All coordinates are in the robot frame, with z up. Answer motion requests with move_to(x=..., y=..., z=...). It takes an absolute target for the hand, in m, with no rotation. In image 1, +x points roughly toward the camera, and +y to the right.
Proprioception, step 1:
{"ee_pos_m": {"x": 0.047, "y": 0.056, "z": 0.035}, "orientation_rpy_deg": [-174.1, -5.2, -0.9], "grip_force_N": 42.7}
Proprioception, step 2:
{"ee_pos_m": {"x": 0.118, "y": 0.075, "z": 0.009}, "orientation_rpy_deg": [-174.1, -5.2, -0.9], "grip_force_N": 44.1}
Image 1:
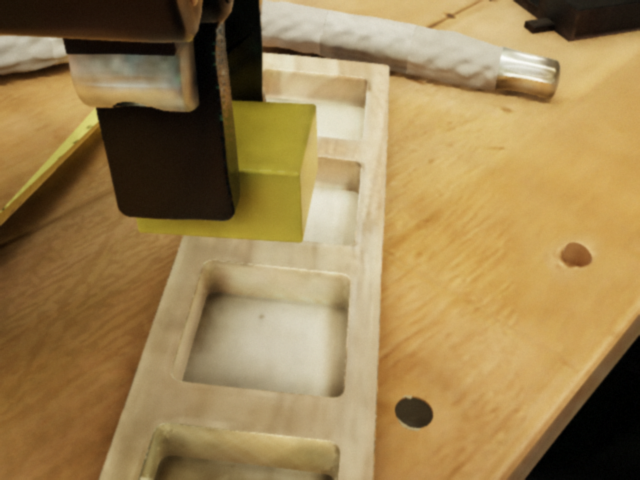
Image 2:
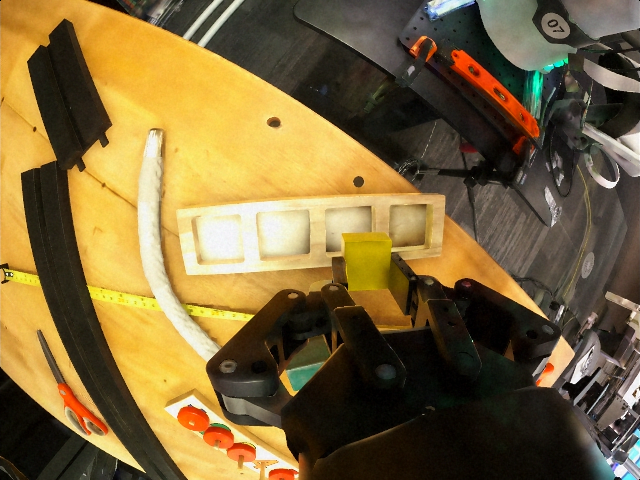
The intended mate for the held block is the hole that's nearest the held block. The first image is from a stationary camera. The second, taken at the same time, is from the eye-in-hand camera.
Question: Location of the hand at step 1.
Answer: {"x": 0.047, "y": 0.056, "z": 0.035}

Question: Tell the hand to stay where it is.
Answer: move_to(x=0.118, y=0.075, z=0.009)
